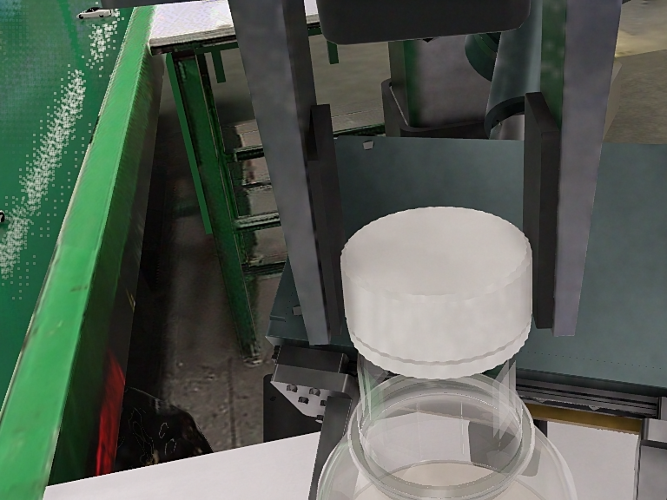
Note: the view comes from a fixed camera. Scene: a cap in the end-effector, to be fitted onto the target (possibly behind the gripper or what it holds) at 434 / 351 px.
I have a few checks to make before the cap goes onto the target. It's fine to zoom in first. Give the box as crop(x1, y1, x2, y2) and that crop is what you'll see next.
crop(310, 140, 590, 420)
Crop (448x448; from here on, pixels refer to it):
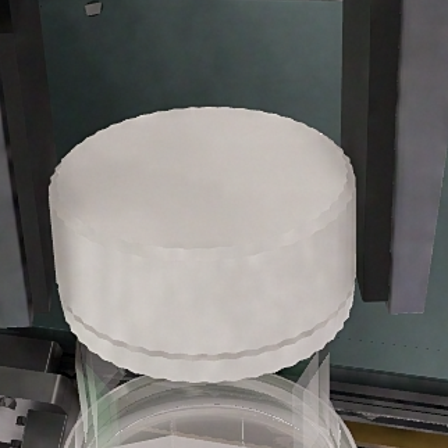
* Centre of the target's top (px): (199, 337)
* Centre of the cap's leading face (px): (204, 291)
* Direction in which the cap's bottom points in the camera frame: [0.11, 0.87, 0.48]
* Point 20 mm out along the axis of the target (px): (190, 209)
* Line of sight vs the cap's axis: 55°
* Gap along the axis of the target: 3 mm
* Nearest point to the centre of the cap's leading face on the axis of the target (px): (197, 318)
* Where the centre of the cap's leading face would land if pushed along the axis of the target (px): (206, 310)

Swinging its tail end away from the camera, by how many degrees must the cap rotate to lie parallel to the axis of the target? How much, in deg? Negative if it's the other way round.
-2

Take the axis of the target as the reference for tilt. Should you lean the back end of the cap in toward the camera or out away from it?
toward

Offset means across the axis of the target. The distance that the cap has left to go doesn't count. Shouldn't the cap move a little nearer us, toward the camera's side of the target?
Yes

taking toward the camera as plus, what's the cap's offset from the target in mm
-6 mm
